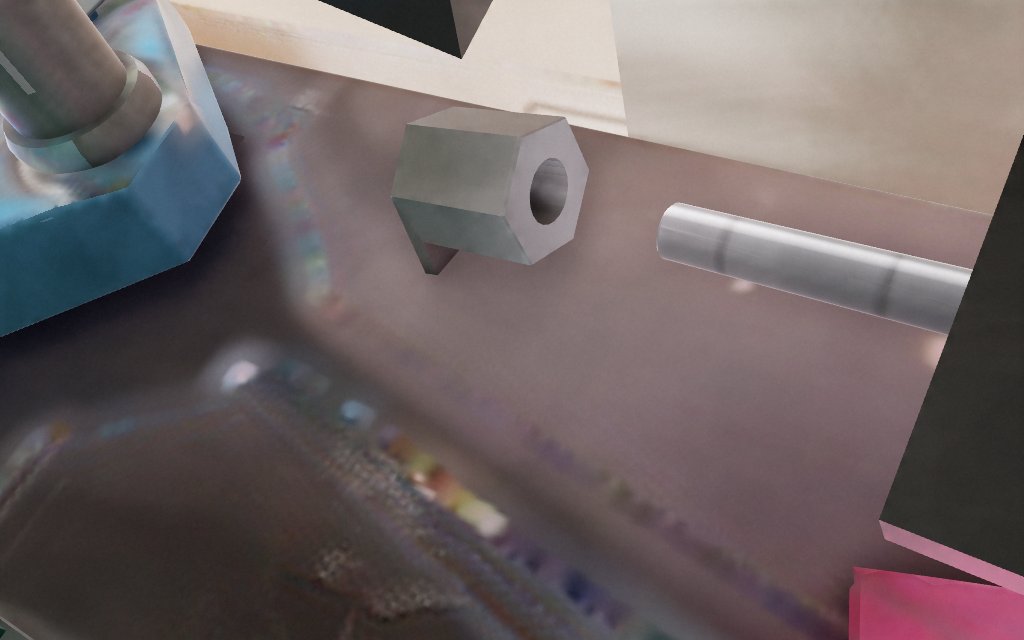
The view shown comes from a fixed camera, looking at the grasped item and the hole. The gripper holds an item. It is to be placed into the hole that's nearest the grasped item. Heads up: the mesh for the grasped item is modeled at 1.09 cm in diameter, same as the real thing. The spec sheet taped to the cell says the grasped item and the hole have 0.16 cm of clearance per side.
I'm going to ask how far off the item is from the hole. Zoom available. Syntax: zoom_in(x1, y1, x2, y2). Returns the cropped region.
zoom_in(370, 0, 910, 540)
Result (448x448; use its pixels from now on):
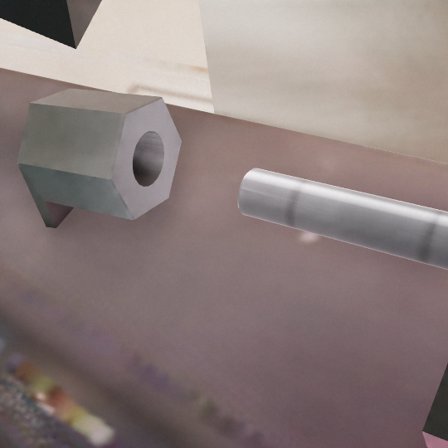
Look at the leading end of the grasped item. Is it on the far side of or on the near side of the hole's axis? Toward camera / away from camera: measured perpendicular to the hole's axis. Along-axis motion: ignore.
Near side
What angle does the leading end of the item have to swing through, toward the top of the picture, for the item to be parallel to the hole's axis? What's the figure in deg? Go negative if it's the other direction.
-4
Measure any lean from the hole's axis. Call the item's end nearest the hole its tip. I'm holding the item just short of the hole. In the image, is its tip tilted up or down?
Up
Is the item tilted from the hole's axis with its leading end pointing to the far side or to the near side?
Near side
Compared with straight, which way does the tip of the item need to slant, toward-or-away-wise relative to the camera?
Away from the camera
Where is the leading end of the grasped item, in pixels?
(247, 190)
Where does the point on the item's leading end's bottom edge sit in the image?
(241, 214)
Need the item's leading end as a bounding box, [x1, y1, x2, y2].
[236, 167, 258, 213]
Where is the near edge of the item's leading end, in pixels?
(237, 189)
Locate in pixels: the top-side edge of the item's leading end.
(253, 167)
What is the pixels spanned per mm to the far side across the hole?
2.2
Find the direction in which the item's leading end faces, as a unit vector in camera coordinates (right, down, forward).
[-0.80, -0.28, 0.52]
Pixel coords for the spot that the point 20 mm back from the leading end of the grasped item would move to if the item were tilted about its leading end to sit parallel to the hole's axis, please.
(331, 205)
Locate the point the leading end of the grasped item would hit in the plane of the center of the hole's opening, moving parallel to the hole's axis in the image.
(141, 172)
